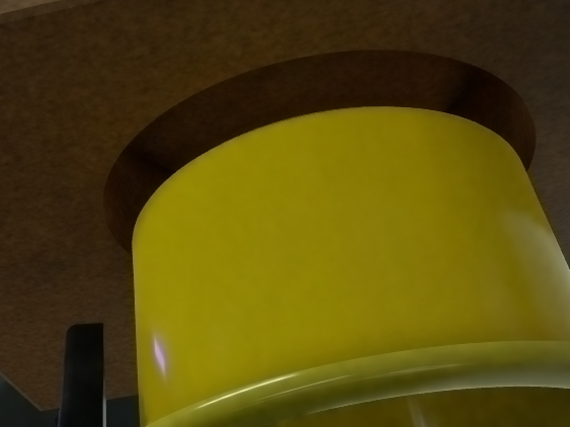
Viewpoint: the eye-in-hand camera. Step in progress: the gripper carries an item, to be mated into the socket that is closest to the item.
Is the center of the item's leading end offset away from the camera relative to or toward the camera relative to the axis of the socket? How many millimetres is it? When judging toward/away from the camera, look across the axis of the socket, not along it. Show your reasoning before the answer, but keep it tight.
Leading end at [323, 215], socket at [317, 192]
Gap along the axis ≈ 2.8 mm
Pushed straight in, it lands at [320, 202]
Its miss has a component of 9.9 px away from the camera
Scale that way ≈ 2.79 px/mm
Offset = 9.9 / 2.79 = 3.5 mm
=> away, 3.5 mm
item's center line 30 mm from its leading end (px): [359, 374]
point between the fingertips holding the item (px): [134, 368]
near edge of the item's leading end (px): [299, 108]
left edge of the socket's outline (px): [112, 235]
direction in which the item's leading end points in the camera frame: [-0.10, -0.81, 0.58]
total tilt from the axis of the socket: 1°
